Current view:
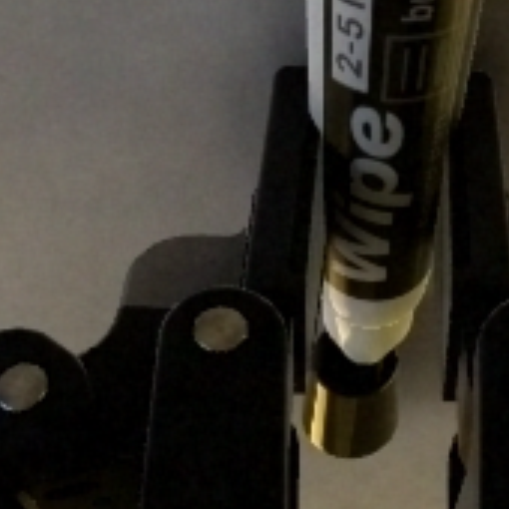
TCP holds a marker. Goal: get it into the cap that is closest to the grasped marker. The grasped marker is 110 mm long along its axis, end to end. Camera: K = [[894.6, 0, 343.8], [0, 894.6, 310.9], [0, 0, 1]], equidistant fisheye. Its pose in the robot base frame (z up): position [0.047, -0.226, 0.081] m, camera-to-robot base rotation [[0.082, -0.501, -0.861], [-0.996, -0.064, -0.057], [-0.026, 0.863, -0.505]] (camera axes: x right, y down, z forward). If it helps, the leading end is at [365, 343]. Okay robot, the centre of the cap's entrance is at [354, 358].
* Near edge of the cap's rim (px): [350, 396]
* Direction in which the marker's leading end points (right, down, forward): [-0.02, 0.50, 0.87]
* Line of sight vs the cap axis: 28 degrees
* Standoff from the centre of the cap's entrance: 2.2 mm
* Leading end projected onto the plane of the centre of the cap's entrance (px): [364, 349]

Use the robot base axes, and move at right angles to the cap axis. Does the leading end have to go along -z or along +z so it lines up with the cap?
+z

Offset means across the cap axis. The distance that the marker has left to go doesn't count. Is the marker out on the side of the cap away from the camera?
Yes

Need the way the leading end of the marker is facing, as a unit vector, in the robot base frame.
[-1.00, -0.06, 0.00]

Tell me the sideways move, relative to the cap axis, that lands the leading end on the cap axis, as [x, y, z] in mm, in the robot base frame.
[-0.1, 1.7, 1.8]

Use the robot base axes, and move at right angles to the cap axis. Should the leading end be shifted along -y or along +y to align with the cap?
+y

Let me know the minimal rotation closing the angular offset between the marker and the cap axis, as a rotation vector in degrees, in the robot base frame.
[0, 1, 0]
